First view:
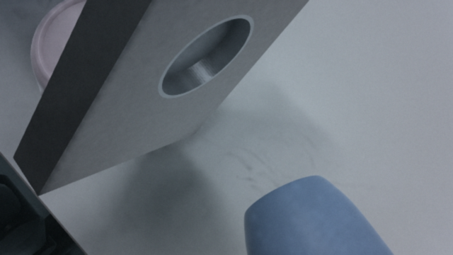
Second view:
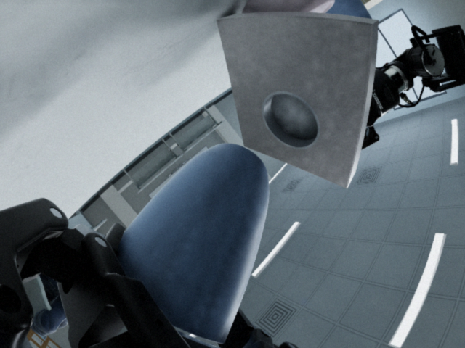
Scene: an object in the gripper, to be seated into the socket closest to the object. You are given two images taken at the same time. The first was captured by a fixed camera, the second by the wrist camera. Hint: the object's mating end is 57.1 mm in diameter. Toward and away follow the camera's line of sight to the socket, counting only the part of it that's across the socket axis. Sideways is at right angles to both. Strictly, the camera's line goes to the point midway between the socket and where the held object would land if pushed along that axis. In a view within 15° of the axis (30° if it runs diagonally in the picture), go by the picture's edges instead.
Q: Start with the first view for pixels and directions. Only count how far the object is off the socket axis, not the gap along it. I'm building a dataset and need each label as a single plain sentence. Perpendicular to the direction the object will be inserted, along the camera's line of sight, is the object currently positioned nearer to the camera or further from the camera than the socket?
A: It is positioned further from the camera.

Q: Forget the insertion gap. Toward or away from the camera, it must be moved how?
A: Toward the camera

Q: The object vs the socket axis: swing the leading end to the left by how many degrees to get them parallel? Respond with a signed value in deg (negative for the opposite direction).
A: 11

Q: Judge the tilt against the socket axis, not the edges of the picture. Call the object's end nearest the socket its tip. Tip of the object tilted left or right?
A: Right

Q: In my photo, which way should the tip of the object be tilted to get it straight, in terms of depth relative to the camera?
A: Toward the camera

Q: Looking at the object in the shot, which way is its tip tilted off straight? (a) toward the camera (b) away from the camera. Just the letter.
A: b
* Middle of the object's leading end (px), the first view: [283, 197]
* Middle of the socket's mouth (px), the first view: [207, 58]
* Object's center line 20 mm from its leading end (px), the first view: [301, 232]
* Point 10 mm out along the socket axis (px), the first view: [218, 72]
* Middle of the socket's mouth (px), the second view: [289, 121]
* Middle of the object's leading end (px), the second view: [237, 168]
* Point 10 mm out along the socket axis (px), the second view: [284, 126]
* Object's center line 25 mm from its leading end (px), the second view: [222, 193]
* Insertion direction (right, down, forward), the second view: [0.64, -0.63, 0.44]
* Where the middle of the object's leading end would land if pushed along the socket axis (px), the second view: [294, 111]
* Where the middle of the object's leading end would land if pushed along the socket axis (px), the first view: [187, 76]
